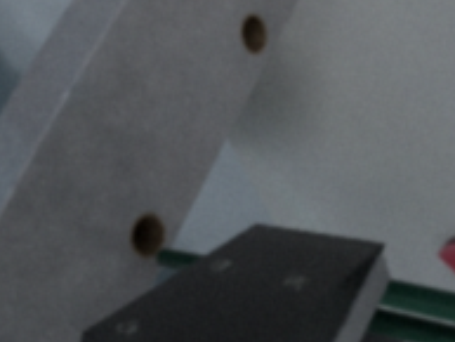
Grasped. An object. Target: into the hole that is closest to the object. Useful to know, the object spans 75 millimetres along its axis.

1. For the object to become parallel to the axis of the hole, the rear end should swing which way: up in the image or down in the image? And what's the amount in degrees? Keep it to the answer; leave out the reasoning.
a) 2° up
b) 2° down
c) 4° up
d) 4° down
d
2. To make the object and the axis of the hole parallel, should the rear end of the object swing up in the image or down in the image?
Down
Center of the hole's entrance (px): (148, 235)
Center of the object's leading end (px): (161, 257)
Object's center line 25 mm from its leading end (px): (243, 276)
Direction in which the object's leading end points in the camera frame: [-0.70, -0.15, 0.70]
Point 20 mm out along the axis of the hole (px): (208, 254)
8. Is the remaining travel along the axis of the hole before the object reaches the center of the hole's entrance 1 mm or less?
No
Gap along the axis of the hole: 5.7 mm
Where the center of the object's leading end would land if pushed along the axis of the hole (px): (145, 251)
